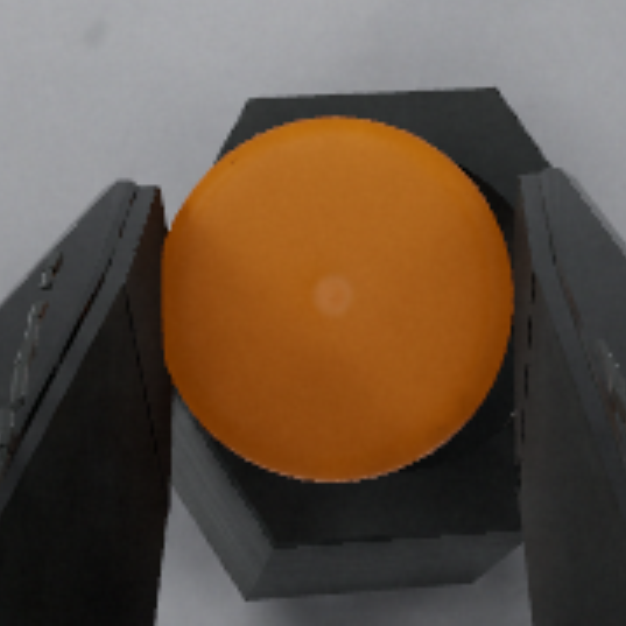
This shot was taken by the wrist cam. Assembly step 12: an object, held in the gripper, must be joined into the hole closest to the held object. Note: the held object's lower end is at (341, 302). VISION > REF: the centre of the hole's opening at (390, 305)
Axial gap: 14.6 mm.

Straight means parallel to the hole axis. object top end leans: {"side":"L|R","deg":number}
{"side":"L","deg":8}

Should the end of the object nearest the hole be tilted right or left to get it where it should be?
left

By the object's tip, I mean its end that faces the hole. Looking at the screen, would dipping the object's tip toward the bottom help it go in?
Yes

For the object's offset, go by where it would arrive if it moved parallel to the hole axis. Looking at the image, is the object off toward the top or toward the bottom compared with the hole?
It's off toward the bottom of the image.
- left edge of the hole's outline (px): (227, 300)
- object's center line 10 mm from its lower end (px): (333, 295)
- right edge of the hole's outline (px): (551, 310)
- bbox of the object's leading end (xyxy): [171, 131, 512, 479]
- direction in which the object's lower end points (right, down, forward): [0.00, 0.24, 0.97]
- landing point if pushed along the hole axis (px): (320, 349)
